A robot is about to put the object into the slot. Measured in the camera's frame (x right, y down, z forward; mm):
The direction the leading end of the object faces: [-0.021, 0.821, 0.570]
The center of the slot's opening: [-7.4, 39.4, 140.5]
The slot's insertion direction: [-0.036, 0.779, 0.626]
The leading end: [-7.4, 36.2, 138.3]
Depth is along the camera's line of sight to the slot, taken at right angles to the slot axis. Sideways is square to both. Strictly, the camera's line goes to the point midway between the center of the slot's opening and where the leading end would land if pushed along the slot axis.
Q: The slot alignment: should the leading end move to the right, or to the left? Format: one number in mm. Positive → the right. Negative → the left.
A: 0.1
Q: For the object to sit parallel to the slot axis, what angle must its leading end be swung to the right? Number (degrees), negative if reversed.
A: -1
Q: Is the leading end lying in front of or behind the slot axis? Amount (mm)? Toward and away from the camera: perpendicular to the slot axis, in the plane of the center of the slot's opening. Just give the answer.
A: Behind, 0.2 mm
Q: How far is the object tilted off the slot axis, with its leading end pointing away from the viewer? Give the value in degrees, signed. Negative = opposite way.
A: -4
